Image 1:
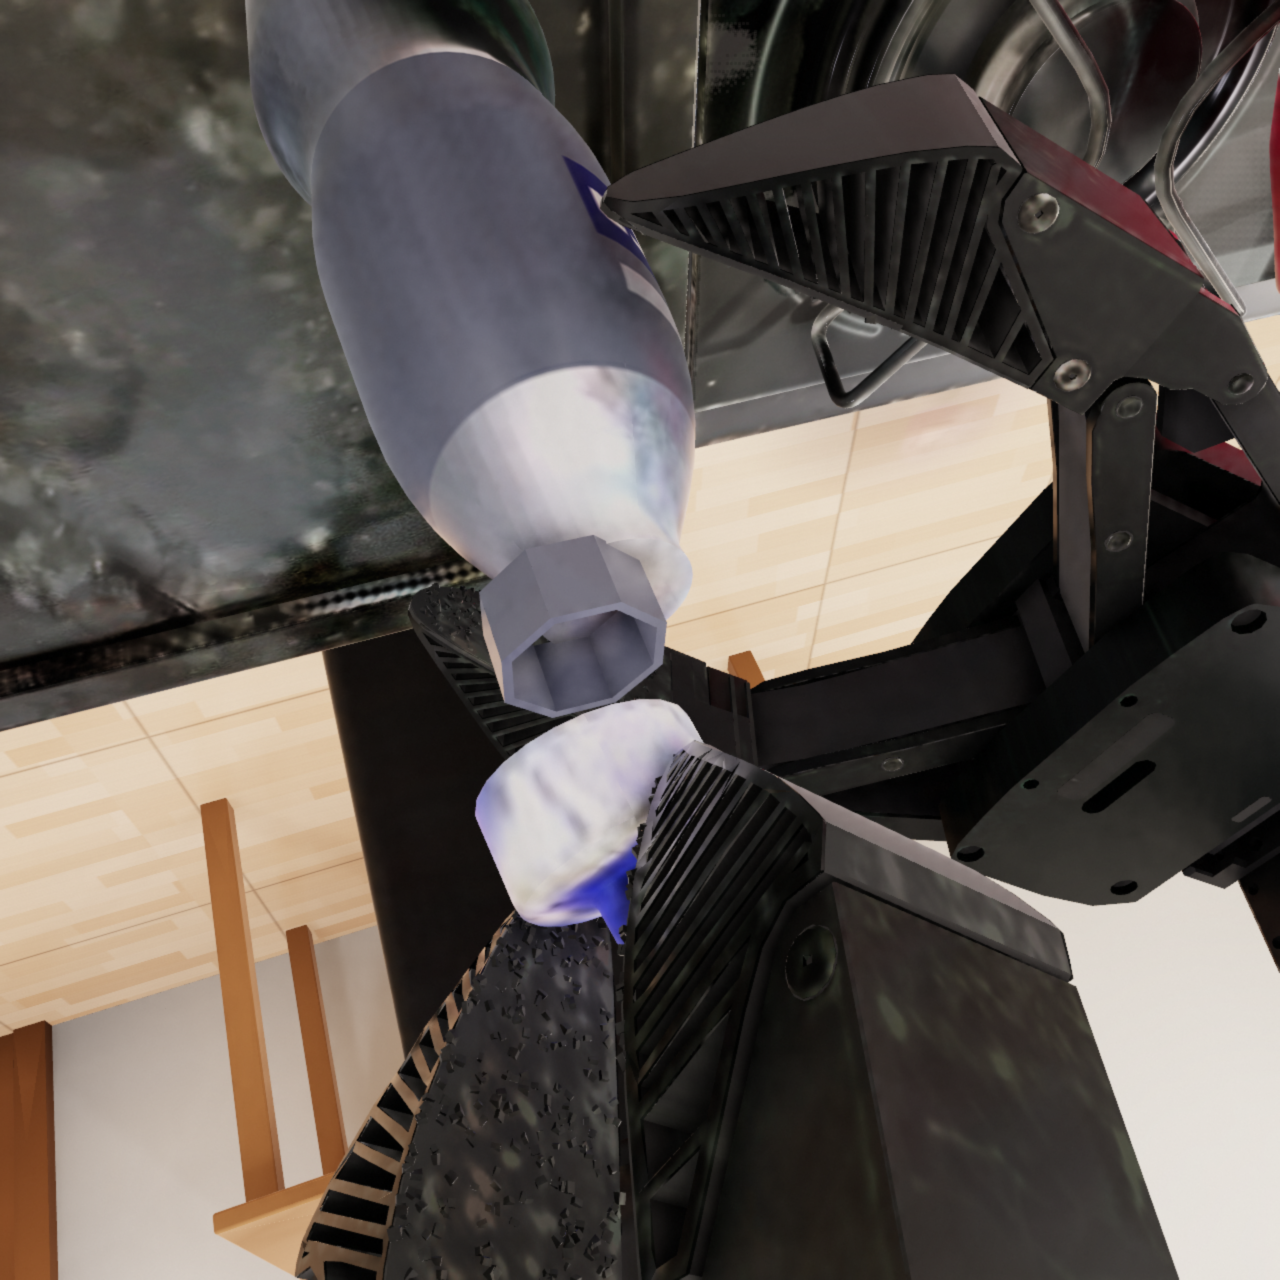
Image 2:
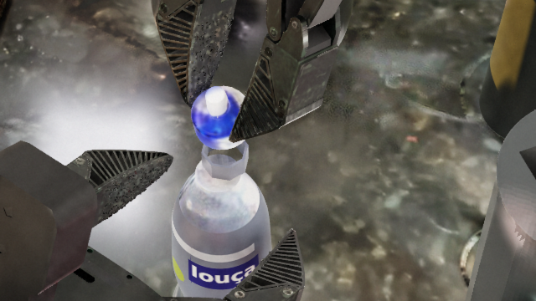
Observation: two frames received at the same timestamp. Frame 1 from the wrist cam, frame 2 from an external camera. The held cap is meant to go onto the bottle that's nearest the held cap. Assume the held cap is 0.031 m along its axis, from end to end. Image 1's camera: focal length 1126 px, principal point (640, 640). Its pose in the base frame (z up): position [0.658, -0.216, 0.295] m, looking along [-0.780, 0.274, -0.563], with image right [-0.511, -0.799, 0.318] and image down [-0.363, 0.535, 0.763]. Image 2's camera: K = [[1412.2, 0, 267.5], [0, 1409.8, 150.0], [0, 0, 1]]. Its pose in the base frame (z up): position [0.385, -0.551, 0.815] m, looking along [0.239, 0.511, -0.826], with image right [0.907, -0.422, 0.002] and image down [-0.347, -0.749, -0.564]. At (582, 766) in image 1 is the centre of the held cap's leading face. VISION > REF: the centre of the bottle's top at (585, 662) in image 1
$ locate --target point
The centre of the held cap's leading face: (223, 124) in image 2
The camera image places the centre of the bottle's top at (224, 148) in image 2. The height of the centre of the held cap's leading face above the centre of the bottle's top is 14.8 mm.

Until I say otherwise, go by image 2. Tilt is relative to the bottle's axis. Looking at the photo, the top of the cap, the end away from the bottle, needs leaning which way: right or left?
right
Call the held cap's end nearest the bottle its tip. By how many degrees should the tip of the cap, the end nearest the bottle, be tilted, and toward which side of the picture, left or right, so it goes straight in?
6.6° to the left
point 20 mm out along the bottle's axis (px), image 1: (631, 785)
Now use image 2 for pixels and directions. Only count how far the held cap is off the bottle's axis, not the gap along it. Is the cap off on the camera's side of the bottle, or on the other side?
the other side
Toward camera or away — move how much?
5.0 mm toward the camera.
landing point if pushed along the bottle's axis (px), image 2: (224, 141)
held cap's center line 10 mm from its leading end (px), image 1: (615, 832)
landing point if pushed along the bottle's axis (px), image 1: (551, 676)
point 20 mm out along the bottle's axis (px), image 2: (223, 126)
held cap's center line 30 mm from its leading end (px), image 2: (215, 95)
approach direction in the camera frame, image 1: [-0.32, -0.76, 0.56]
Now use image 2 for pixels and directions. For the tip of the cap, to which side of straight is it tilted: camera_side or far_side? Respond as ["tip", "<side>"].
["tip", "far_side"]
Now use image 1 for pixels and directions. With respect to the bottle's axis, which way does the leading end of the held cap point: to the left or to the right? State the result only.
left
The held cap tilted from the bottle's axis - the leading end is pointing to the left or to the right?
left
